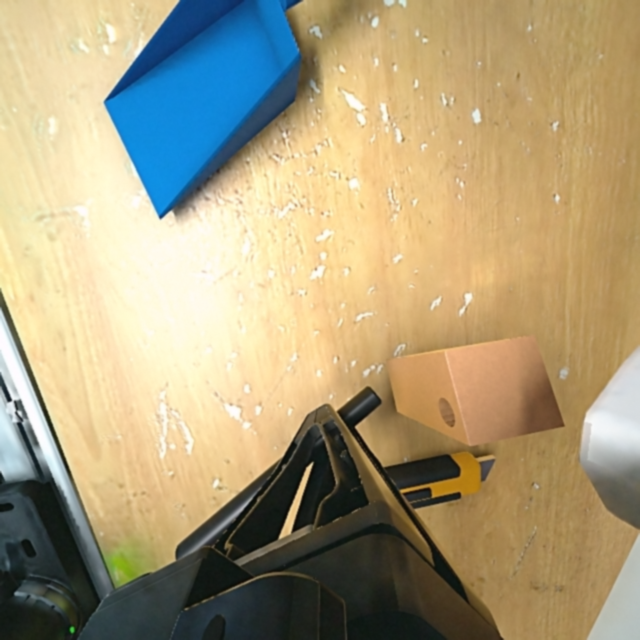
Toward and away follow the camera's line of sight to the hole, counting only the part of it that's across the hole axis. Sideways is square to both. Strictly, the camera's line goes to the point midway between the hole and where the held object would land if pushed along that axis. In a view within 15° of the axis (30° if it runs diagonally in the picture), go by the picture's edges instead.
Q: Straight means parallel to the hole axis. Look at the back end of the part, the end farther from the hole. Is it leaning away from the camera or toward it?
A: Away

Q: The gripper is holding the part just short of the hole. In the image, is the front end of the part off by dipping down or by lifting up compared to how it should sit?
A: up

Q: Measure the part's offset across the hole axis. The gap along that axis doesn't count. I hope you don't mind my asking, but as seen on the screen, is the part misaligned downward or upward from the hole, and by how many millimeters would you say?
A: Upward, 14.0 mm

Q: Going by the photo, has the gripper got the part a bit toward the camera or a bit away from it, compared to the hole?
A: A bit away from the camera, 4.8 mm.
